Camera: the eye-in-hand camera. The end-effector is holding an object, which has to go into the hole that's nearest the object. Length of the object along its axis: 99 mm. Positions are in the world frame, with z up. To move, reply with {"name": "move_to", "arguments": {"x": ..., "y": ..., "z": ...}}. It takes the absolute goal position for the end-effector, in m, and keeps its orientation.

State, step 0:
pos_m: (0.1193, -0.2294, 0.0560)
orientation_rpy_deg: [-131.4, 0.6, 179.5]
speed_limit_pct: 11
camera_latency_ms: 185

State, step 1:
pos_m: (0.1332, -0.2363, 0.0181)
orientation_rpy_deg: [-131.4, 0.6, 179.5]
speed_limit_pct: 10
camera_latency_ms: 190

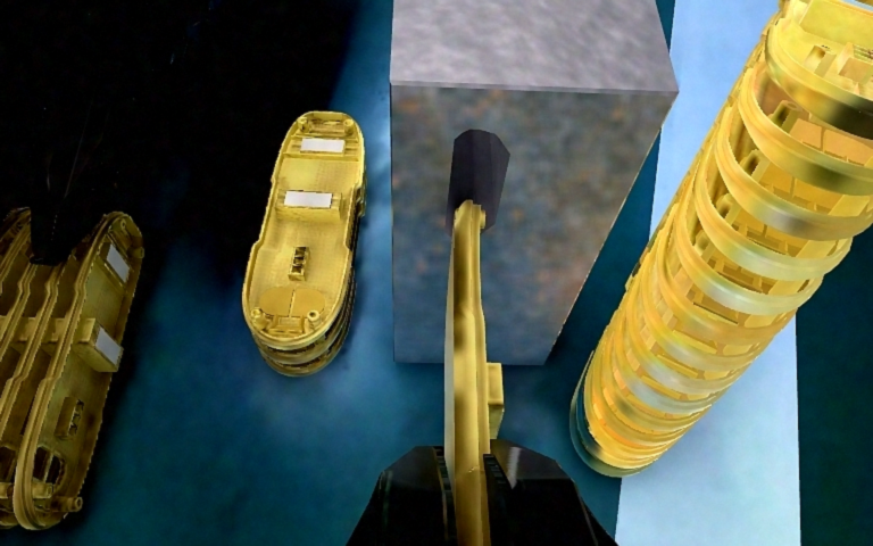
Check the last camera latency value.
190 ms
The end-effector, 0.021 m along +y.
{"name": "move_to", "arguments": {"x": 0.1332, "y": -0.2153, "z": 0.0181}}
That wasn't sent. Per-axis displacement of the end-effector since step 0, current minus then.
(0.0139, -0.0069, -0.0379)
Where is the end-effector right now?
(0.1332, -0.2363, 0.0181)
